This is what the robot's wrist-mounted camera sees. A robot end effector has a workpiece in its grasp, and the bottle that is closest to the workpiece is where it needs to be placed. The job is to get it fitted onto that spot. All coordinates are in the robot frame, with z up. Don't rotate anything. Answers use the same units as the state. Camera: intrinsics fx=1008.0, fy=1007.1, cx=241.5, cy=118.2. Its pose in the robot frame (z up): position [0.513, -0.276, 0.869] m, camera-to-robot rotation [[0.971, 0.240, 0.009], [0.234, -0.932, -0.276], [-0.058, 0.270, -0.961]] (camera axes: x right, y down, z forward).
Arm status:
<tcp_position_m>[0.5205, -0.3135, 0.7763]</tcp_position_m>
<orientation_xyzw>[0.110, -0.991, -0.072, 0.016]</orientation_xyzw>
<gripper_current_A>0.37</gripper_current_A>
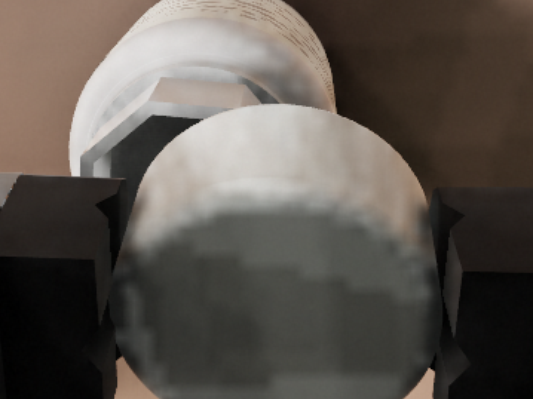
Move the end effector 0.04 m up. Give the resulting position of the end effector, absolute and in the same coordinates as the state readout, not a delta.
[0.5205, -0.3135, 0.8163]

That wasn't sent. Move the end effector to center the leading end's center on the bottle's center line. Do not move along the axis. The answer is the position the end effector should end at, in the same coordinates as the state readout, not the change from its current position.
[0.5108, -0.3153, 0.7763]
